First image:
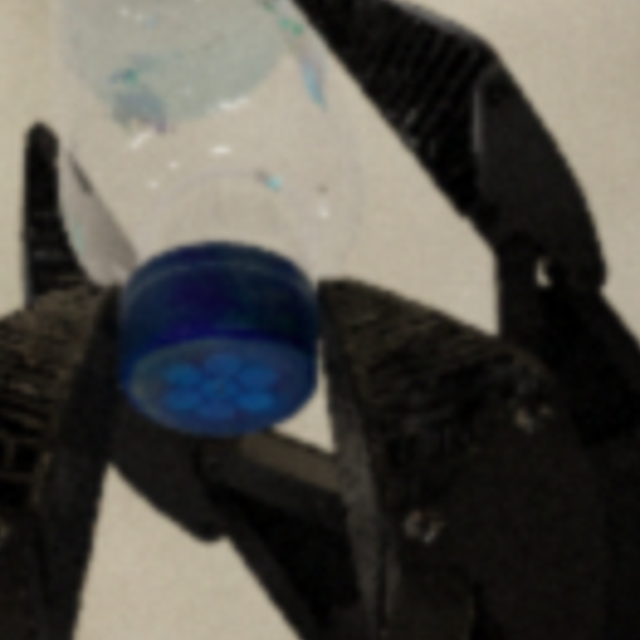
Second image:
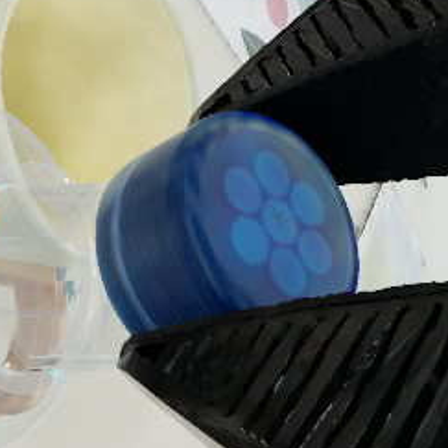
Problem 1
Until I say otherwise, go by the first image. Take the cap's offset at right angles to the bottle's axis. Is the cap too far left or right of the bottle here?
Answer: left
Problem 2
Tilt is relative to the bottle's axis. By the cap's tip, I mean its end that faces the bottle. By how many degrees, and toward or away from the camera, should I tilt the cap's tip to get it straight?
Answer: 19 degrees, away from the camera.
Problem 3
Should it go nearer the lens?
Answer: No
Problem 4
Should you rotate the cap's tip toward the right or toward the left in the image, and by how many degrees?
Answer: Toward the left, 9°
